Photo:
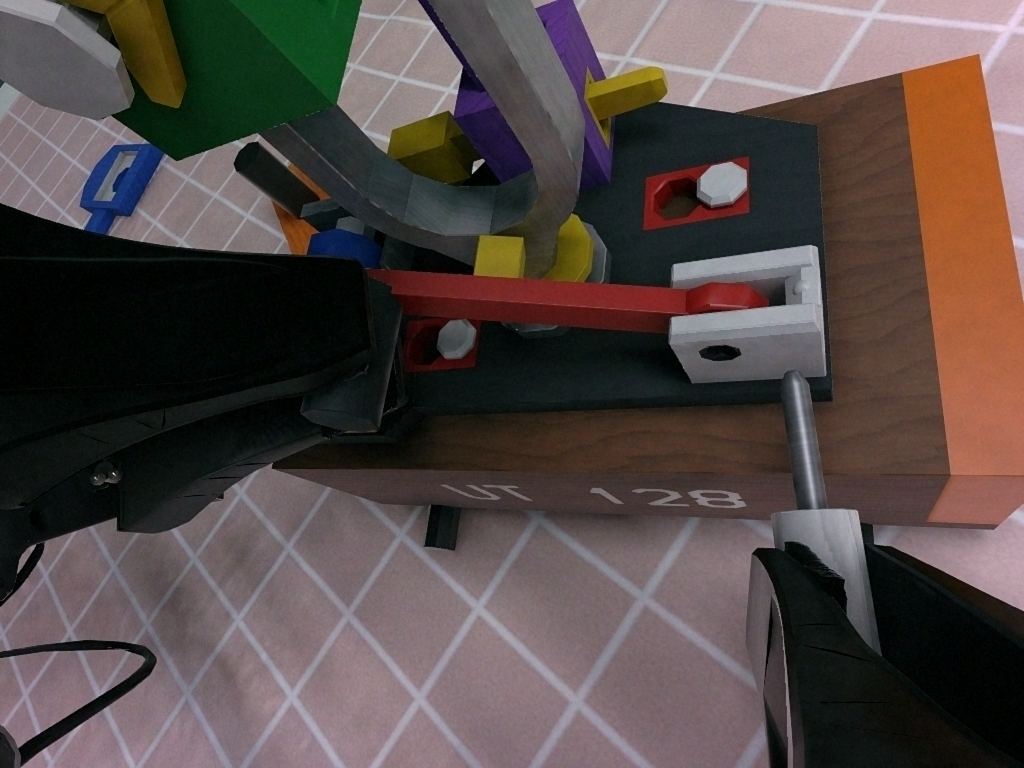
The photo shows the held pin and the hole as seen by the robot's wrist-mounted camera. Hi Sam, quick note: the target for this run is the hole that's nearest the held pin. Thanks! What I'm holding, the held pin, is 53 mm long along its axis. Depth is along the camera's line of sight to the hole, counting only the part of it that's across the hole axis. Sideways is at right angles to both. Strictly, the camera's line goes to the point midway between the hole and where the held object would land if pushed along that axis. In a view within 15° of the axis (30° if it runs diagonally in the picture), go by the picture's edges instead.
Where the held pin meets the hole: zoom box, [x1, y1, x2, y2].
[600, 280, 920, 600]
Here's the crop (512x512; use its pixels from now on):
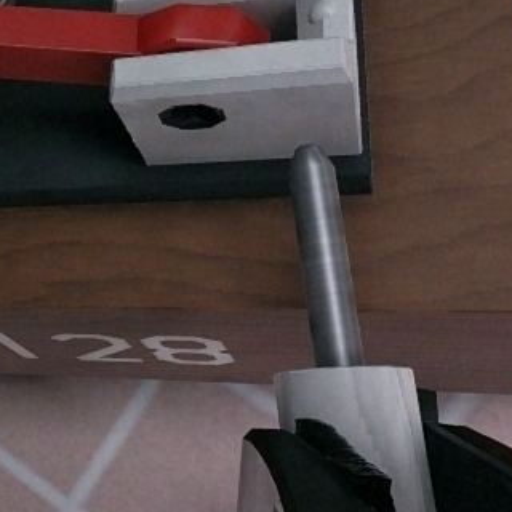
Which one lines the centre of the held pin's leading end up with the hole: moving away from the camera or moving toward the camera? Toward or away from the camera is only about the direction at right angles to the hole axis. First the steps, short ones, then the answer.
Leading end at [307, 146], hole at [191, 116]
Gap along the axis ≈ 5.7 mm
Pushed straight in, it lands at [306, 101]
Its miss has a component of 11.3 px toward the camera
Scale that way ≈ 3.29 px/mm
Offset = 11.3 / 3.29 = 3.4 mm
Answer: Away
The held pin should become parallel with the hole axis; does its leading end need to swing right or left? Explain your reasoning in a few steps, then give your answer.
Leading end at [307, 146]
30 mm back along its center line: [345, 406]
If it were straight, that would be at [316, 403]
The difference has a component of 31.4 px right
At about 10.14 px/mm, that's 31.4 / 10.14 = 3.1 mm
Its rear end leans asin(3.1 / 30) = 6° that way, so its leading end points left
Answer: Right
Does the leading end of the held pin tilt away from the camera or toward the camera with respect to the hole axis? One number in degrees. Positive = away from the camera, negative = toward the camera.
-6
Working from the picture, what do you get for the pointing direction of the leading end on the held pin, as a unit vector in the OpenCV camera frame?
[-0.02, -0.96, 0.28]
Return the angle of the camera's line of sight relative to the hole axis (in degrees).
66°
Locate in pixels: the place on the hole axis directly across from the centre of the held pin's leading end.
[191, 158]
